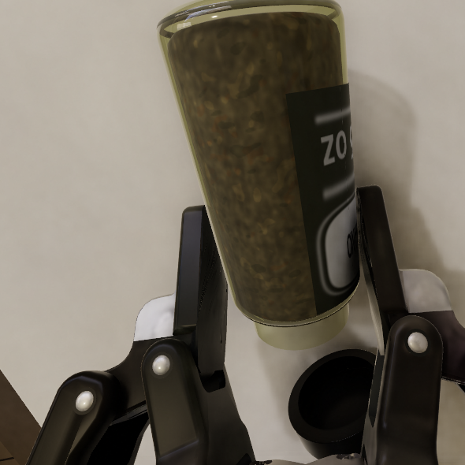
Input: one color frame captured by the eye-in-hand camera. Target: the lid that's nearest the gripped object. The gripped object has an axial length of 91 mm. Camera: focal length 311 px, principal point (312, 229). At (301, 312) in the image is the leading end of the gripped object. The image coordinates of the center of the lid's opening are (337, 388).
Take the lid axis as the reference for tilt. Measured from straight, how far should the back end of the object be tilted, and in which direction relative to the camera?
13°, away from the camera
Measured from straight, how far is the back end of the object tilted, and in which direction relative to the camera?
13°, toward the camera
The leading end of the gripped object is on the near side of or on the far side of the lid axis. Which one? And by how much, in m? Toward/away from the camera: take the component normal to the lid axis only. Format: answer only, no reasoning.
near side, 0.0035 m
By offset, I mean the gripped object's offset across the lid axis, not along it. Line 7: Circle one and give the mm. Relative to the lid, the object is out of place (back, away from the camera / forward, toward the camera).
Forward, toward the camera, 3.5 mm
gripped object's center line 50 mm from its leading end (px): (278, 180)
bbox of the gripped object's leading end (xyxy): [254, 283, 348, 350]
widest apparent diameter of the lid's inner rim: 88 px
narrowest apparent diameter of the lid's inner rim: 65 px
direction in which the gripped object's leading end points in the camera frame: [0.12, 0.89, 0.44]
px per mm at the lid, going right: 2.5
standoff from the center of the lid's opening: 0.0405 m
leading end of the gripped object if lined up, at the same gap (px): (298, 308)
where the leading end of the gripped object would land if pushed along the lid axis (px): (341, 393)
